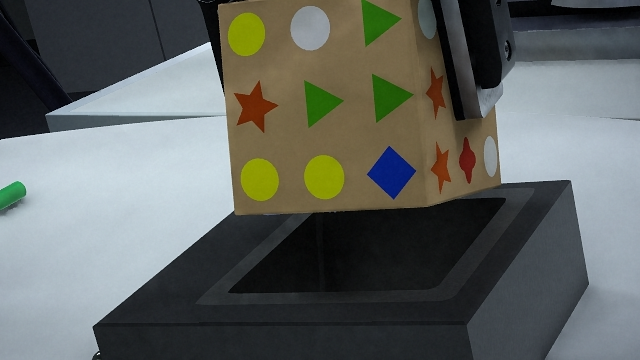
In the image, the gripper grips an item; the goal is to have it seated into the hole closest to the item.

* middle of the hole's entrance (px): [371, 243]
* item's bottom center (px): [373, 203]
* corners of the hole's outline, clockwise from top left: [224, 293], [320, 206], [510, 196], [434, 290]
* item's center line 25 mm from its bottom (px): [364, 108]
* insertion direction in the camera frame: [0.22, 0.93, 0.30]
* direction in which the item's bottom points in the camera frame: [0.10, 0.99, 0.05]
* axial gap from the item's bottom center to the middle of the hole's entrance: 10.7 mm
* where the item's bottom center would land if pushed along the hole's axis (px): [381, 240]
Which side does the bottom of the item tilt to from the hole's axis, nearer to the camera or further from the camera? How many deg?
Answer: 14.8° nearer
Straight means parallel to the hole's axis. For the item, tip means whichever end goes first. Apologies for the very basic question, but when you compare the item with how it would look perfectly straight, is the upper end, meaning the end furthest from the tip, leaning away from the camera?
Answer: Yes
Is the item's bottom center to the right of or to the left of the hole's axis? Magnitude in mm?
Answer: 2.8 mm right
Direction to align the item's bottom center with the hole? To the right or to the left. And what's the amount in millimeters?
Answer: 2.8 mm left
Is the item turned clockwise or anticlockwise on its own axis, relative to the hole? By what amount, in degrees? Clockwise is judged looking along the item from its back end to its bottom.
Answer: 1.2° anticlockwise
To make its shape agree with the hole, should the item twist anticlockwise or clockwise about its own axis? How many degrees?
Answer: 1.2° clockwise
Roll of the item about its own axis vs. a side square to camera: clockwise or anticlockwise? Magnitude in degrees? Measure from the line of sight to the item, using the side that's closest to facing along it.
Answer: 24.8° clockwise
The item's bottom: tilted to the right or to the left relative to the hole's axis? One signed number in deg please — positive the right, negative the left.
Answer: -7.1
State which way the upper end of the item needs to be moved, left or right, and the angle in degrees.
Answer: Left, 7.1 degrees
